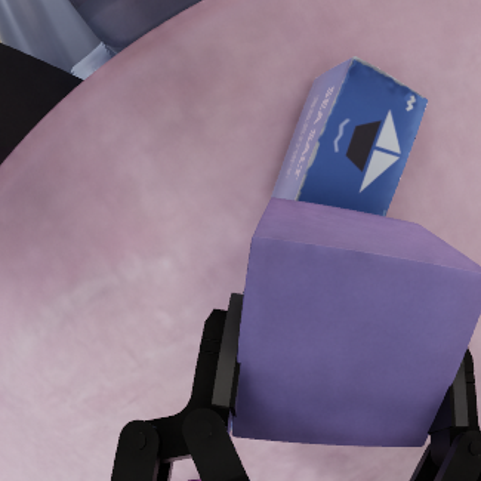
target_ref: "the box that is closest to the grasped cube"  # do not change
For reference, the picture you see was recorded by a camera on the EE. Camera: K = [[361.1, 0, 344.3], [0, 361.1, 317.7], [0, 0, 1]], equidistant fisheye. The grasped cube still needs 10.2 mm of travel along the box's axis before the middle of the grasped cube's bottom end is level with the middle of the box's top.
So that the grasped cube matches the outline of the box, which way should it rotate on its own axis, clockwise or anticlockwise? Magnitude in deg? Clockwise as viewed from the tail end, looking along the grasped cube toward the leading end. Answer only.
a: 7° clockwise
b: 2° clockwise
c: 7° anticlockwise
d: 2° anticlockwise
a

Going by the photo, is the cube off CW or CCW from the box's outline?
It's off 7° CCW.

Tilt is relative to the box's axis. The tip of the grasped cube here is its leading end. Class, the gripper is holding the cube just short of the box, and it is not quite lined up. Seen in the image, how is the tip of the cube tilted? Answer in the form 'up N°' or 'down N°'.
up 2°

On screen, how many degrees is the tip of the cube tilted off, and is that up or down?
2°, up

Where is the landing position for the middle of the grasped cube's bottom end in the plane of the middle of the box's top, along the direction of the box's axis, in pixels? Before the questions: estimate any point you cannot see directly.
[325, 274]

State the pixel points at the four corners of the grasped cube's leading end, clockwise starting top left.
[269, 194], [418, 223], [381, 352], [249, 336]

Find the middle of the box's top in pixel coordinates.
[318, 271]

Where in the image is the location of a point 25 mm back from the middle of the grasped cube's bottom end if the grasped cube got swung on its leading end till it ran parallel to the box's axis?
[345, 300]

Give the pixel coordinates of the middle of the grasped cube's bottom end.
[330, 281]

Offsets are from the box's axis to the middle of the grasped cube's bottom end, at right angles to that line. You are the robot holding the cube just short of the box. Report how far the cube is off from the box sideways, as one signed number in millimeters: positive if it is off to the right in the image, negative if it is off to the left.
+4 mm

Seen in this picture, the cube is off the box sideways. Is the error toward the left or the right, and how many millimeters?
Toward the right, 4 mm

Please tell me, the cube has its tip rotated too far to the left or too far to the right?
Too far to the right.

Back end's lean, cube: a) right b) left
b

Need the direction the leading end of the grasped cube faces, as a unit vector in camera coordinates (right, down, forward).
[-0.13, -0.45, 0.88]

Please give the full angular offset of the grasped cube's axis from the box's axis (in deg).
8
